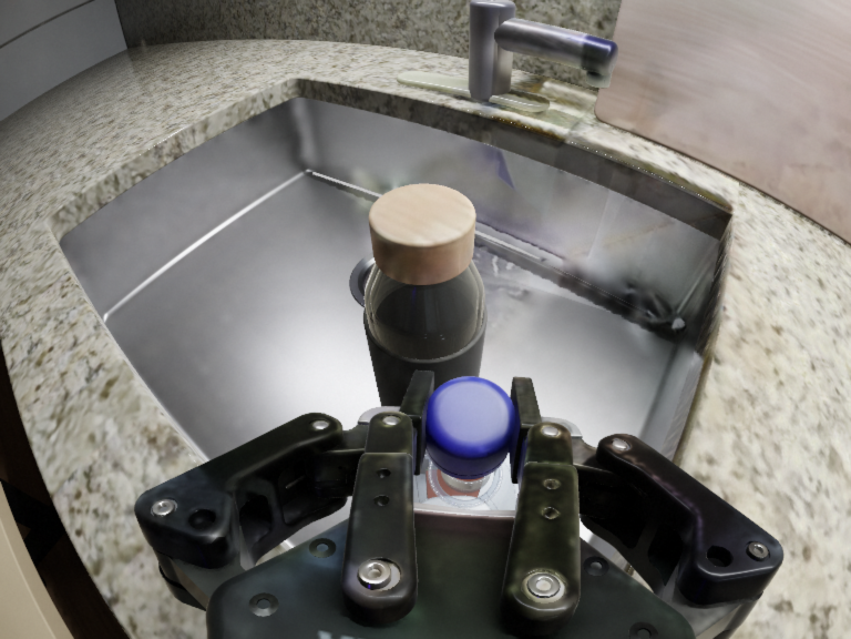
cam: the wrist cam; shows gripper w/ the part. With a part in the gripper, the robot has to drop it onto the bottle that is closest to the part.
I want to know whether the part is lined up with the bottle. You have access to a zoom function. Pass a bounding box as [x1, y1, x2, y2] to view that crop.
[380, 380, 520, 520]
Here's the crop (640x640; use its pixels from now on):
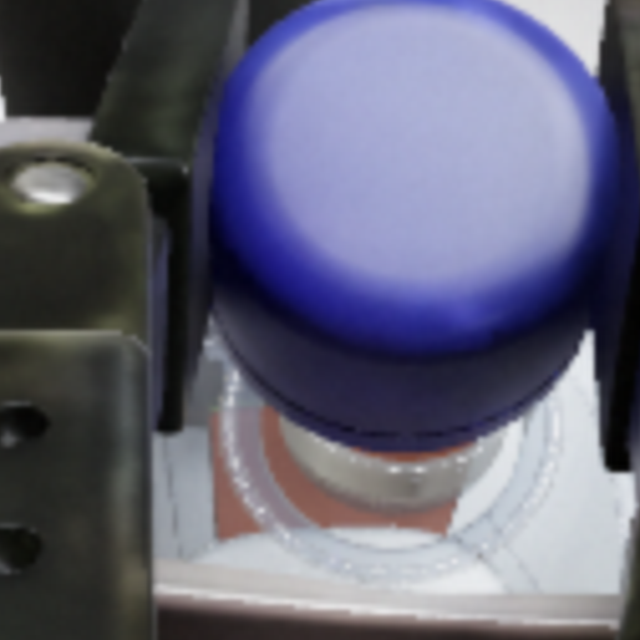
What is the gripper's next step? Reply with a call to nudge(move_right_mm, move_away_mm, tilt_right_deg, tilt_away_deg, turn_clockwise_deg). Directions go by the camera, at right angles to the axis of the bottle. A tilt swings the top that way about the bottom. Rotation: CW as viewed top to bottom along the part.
nudge(1.3, 0.6, 1, 1, 0)
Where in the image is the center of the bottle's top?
(405, 346)
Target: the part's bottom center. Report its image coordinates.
(402, 270)
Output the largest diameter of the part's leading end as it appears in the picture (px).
391
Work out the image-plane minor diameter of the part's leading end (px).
353
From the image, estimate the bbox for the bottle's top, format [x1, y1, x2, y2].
[260, 217, 549, 481]
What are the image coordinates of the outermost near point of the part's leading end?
(370, 453)
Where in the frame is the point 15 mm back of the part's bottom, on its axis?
(410, 189)
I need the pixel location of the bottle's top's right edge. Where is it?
(549, 367)
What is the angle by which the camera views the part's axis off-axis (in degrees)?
23
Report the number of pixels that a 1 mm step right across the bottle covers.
11.4
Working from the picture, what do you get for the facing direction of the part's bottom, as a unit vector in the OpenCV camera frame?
[0.05, 0.63, 0.77]
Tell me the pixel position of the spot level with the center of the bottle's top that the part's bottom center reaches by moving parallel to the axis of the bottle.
(389, 350)
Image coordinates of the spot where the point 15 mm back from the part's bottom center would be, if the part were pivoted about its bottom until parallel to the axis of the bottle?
(415, 186)
